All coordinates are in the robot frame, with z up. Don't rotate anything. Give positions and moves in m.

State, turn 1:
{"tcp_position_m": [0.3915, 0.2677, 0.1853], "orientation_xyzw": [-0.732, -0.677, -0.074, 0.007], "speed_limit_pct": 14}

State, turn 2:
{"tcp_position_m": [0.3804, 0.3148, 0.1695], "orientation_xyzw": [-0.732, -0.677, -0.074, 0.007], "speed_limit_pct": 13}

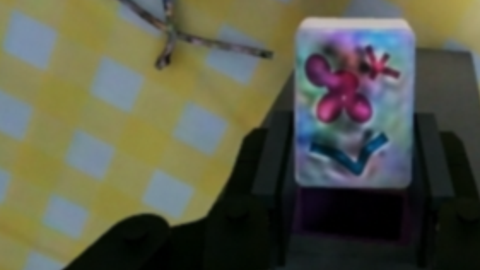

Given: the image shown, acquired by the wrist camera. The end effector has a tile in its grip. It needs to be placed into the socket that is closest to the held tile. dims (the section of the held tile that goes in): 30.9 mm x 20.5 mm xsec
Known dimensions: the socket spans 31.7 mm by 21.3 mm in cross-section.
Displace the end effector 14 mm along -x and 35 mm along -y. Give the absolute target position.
[0.3664, 0.2798, 0.1695]
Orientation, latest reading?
[-0.732, -0.677, -0.074, 0.007]
